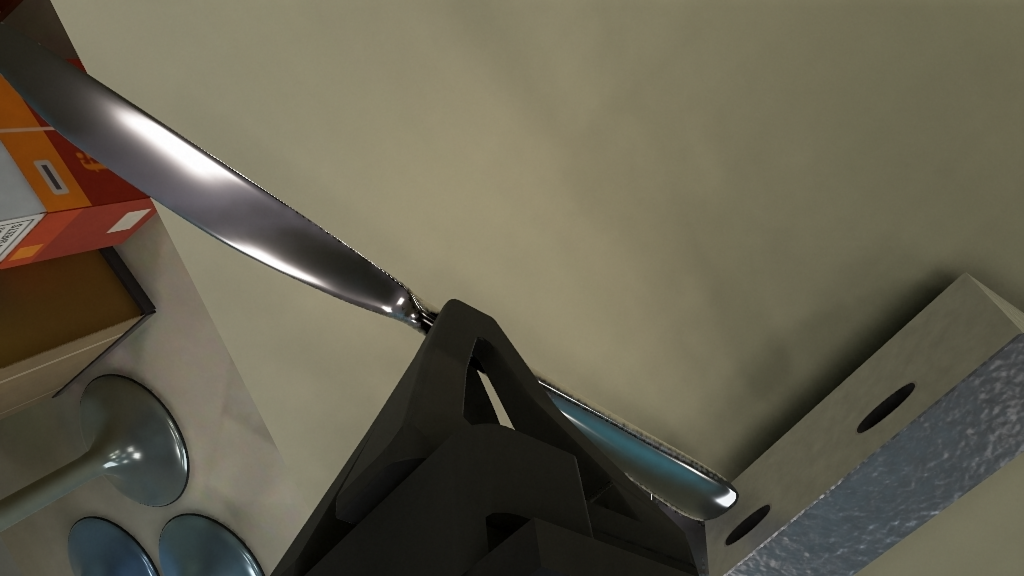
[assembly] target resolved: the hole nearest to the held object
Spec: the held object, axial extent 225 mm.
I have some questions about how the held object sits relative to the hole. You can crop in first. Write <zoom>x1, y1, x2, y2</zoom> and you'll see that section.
<zoom>540, 296, 820, 576</zoom>
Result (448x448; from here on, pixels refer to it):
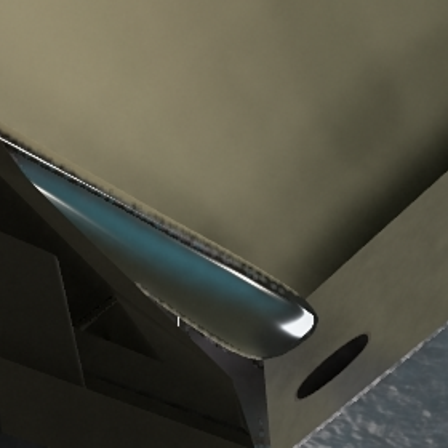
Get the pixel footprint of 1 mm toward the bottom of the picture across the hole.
5.4
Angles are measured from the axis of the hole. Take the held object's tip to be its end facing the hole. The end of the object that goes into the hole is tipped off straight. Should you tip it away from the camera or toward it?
toward
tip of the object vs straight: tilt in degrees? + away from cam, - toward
+12°
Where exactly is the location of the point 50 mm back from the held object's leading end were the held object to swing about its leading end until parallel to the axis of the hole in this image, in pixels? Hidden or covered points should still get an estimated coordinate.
(79, 205)
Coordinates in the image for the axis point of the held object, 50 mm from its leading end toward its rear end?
(99, 217)
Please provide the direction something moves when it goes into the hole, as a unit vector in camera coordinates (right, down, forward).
[0.83, 0.54, 0.09]
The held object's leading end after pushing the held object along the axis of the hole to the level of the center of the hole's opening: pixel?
(318, 357)
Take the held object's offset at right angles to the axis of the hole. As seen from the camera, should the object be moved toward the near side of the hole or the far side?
near
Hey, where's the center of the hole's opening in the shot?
(331, 367)
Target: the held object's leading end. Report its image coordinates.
(296, 343)
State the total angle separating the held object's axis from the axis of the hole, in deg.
12°
